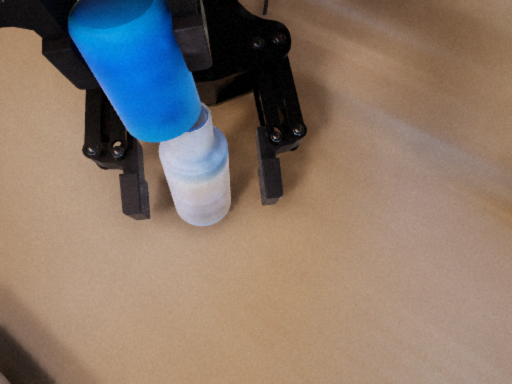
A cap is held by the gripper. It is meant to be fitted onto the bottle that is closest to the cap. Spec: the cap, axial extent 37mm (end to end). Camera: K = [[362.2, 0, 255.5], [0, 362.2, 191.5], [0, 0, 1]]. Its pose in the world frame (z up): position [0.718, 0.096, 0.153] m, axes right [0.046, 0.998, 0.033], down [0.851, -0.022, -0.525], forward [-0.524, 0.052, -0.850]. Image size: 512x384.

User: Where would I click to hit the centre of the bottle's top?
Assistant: (187, 116)
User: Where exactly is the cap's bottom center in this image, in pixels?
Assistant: (162, 111)
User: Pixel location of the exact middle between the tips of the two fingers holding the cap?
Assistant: (141, 50)
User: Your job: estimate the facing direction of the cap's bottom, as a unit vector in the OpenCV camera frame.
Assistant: [0.10, 0.52, 0.85]
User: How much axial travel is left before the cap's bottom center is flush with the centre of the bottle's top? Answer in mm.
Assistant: 3.4 mm
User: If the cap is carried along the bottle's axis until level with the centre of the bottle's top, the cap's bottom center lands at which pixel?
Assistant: (164, 118)
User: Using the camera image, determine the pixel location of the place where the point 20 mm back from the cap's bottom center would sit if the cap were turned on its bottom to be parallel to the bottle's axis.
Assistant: (149, 61)
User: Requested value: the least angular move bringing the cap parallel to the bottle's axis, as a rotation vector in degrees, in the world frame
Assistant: [-7, 0, 0]
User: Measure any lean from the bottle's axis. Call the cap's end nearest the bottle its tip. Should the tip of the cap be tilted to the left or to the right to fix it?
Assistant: The tip should be tilted to the left.
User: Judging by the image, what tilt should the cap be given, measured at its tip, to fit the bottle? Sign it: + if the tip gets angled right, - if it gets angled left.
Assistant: -7°
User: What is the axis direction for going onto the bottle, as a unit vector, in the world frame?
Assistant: [0.00, 0.00, -1.00]
